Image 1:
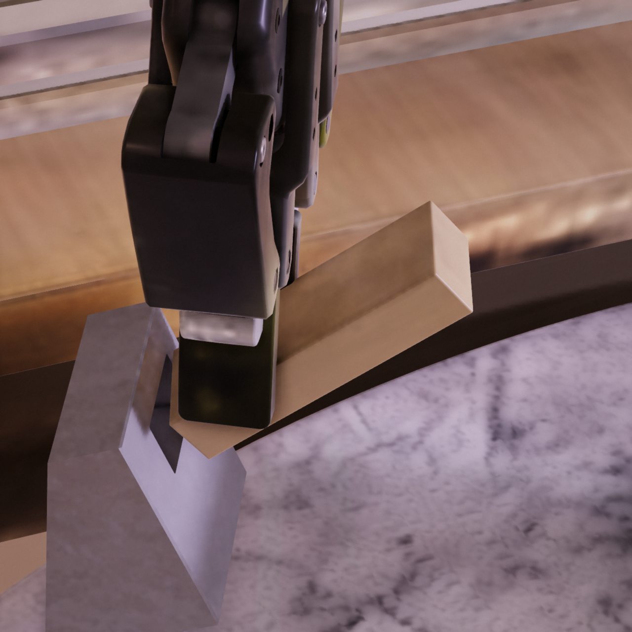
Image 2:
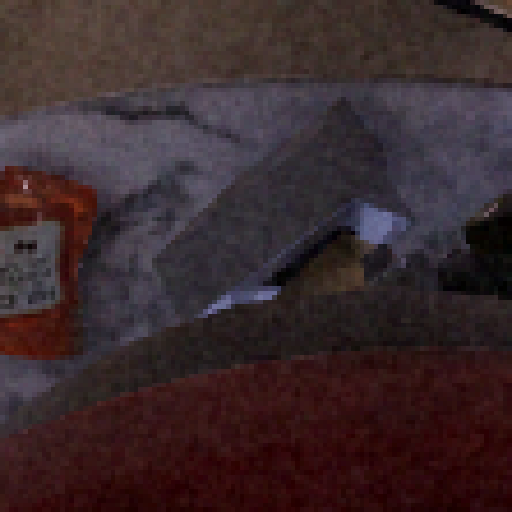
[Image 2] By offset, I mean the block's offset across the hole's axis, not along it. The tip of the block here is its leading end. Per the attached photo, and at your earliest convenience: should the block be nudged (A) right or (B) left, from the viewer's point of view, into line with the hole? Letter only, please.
B
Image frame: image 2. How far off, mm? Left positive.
-1.6 mm
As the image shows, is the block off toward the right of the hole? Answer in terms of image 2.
Yes
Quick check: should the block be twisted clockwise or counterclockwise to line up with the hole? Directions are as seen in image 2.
clockwise
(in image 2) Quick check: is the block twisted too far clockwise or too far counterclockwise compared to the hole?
counterclockwise
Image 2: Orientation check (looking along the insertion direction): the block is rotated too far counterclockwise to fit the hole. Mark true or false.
True
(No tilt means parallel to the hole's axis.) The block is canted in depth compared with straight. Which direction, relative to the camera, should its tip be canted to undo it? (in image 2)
Toward the camera
